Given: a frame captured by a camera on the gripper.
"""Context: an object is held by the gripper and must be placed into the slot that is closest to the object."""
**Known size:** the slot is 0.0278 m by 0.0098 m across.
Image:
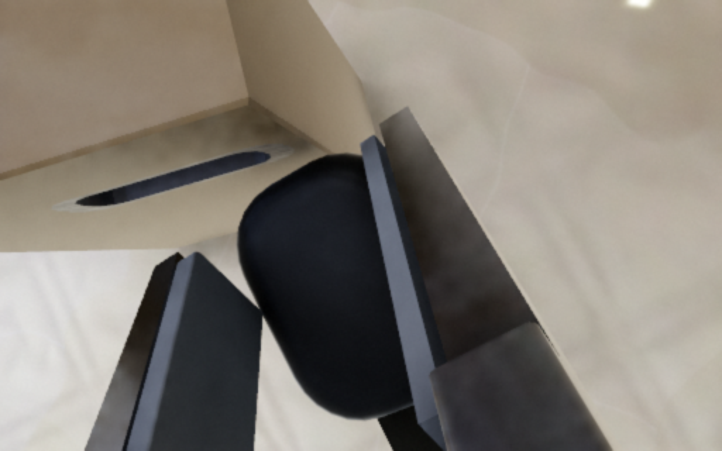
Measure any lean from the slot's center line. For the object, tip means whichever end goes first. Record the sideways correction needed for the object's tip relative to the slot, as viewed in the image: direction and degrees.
Right, 12.9°
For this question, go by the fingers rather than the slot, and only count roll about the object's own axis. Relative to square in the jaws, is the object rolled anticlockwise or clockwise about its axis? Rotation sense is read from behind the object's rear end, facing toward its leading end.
anticlockwise
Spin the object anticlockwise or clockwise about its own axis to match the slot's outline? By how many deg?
clockwise, 10.1°
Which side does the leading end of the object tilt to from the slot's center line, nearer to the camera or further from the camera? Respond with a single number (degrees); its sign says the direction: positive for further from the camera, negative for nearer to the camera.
-0.2
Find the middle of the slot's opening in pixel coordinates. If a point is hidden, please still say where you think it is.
(174, 180)
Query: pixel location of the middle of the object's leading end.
(294, 172)
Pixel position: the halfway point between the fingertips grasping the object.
(308, 235)
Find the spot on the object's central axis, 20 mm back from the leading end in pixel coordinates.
(357, 300)
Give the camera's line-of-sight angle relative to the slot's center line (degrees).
78.0°
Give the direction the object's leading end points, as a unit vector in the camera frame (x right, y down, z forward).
[-0.45, -0.89, 0.02]
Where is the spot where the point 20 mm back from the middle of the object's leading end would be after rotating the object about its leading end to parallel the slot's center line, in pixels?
(327, 311)
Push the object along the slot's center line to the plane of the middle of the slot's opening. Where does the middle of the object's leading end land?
(289, 153)
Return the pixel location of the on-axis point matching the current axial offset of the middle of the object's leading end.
(178, 199)
